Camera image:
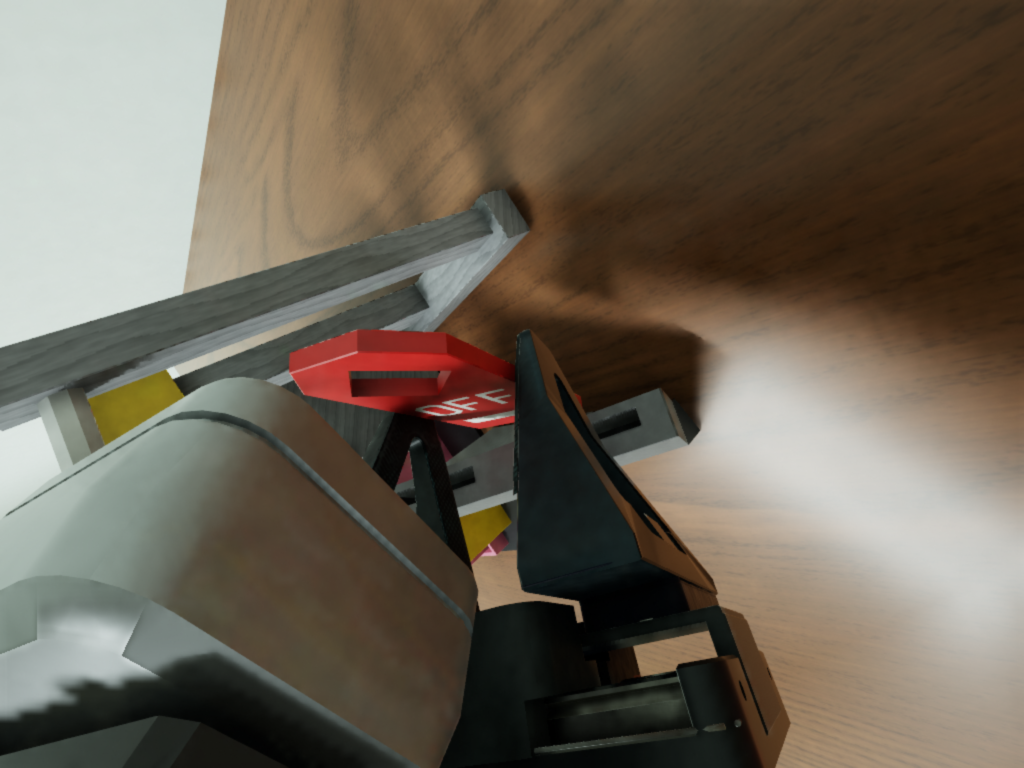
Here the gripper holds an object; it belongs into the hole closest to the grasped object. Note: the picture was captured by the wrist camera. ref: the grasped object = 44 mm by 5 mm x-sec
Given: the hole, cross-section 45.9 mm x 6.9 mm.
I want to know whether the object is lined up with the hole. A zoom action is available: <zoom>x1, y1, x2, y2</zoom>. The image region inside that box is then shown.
<zoom>210, 140, 780, 710</zoom>
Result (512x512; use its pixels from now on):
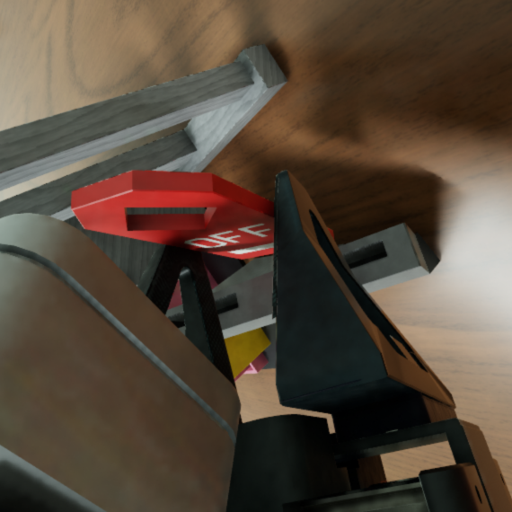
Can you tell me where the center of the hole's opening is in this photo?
[330, 267]
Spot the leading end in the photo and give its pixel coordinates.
[285, 245]
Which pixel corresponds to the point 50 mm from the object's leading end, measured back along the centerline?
[216, 224]
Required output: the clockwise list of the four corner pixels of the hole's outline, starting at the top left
[279, 276], [381, 239], [387, 256], [283, 292]
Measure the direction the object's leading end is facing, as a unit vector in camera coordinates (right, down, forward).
[0.47, 0.19, 0.86]
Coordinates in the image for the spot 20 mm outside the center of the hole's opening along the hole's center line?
[311, 259]
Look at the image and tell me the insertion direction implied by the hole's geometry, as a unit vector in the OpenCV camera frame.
[0.46, 0.24, 0.85]
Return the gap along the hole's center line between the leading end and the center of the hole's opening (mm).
2.7 mm
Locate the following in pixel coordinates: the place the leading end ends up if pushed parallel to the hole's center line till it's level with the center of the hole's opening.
[288, 246]
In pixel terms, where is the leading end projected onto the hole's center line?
[328, 266]
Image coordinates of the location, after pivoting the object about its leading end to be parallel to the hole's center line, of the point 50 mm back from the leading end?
[217, 217]
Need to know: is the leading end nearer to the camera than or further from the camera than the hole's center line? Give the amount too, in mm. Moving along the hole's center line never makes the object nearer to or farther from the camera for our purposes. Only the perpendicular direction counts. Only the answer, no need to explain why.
Further, 21.3 mm
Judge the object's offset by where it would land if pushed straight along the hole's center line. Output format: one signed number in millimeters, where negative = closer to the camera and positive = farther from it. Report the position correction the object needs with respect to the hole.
-21.3
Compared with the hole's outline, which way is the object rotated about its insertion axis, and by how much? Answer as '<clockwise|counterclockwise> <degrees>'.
clockwise 10
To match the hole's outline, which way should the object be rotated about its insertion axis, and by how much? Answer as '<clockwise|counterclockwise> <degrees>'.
counterclockwise 10
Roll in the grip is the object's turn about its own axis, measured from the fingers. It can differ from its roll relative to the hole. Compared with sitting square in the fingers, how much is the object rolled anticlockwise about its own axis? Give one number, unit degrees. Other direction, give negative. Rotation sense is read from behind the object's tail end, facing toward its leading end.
-12
